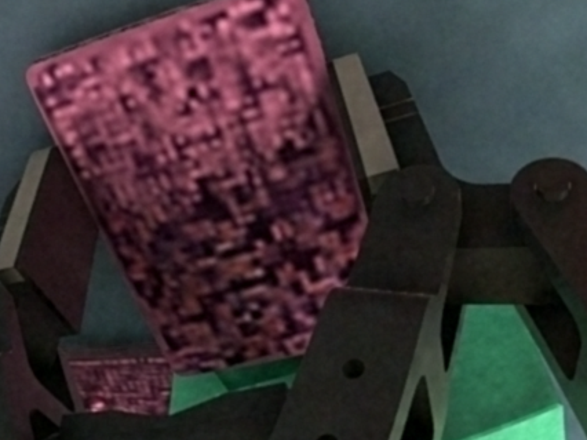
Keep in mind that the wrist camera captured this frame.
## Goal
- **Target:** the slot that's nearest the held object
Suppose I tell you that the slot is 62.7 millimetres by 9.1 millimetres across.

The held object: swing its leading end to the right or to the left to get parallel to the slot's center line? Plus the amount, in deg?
7 degrees right
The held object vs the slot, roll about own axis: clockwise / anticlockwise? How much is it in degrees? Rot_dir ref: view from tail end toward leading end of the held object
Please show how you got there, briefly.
Across its leading end, its midline runs from (179, 370) to (396, 323)
Matched to the slot, that would run from (179, 372) to (395, 321)
So it's rolled about 1° clockwise
Answer: 1 degree clockwise
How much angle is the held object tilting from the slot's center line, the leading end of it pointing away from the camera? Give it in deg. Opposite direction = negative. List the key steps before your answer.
If it were straight, the held object would be seen about 45° from end-on
It's seen about 48° from end-on
Its tail end leans 48 - 45 = 3° further from the camera, so its leading end points nearer to the camera
Answer: -3
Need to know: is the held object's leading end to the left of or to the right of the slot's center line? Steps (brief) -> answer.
Leading end at (285, 350), slot at (320, 352)
Gap along the axis ≈ 7.2 mm
Pushed straight in, it lands at (294, 366)
Its miss has a component of 28.8 px to the left
Scale that way ≈ 3.79 px/mm
Offset = 28.8 / 3.79 = 7.6 mm
Answer: Left
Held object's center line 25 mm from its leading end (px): (256, 277)
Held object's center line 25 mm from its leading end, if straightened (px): (246, 286)
